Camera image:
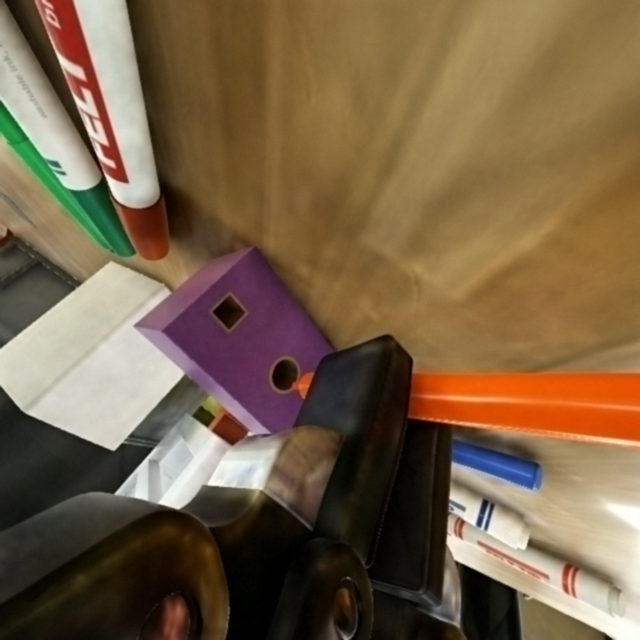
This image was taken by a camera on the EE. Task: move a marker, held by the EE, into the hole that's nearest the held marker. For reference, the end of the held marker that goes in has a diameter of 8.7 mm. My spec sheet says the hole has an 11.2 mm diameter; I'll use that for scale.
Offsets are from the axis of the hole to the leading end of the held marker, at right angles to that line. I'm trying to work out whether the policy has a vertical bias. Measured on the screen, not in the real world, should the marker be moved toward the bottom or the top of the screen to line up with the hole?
Top
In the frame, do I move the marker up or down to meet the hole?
up
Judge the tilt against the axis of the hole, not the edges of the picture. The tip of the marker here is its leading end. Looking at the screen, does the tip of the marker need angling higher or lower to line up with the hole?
Higher
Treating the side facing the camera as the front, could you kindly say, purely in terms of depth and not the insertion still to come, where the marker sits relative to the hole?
In front of it
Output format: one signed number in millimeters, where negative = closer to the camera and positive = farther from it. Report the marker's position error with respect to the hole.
-2.1
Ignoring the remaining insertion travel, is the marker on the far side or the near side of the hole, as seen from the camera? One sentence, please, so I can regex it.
It is on the near side.
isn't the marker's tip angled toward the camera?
no
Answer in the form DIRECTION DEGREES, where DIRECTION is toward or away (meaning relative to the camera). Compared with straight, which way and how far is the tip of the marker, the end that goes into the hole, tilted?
away 7
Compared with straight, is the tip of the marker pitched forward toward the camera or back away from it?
The tip is pitched back away from the camera.
